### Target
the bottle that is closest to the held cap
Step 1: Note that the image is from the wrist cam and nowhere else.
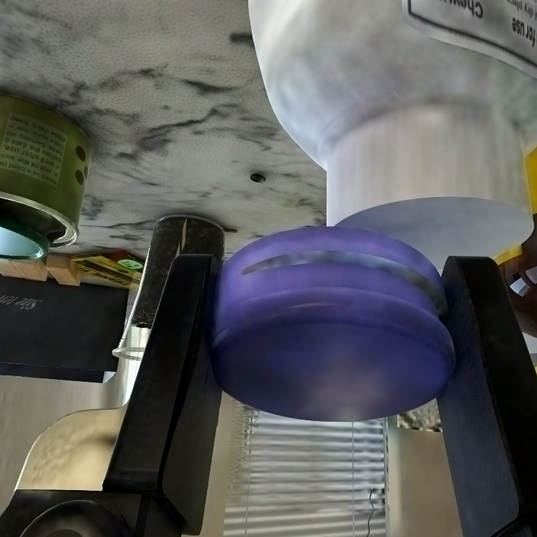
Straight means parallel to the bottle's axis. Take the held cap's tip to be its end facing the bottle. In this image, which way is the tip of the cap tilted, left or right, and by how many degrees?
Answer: Left, 3.0 degrees
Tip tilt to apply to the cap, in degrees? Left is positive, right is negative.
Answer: -3.0°
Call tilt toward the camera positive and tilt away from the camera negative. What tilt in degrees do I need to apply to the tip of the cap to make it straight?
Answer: +19.1°
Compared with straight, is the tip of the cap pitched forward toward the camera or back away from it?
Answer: The tip is pitched back away from the camera.
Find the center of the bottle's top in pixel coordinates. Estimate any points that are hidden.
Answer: [423, 241]
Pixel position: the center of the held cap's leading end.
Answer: [326, 301]
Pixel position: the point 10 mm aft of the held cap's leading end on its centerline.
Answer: [327, 352]
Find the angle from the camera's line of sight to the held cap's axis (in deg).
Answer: 56.7
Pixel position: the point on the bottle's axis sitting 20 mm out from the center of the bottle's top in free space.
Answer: [430, 352]
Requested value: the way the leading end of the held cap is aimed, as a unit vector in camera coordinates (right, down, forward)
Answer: [0.07, -0.80, 0.60]
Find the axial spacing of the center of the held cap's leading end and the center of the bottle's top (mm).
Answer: 11.6
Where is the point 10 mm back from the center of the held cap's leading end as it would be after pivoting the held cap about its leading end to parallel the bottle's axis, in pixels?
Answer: [325, 358]
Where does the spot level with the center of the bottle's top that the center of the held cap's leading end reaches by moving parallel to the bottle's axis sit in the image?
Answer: [327, 239]
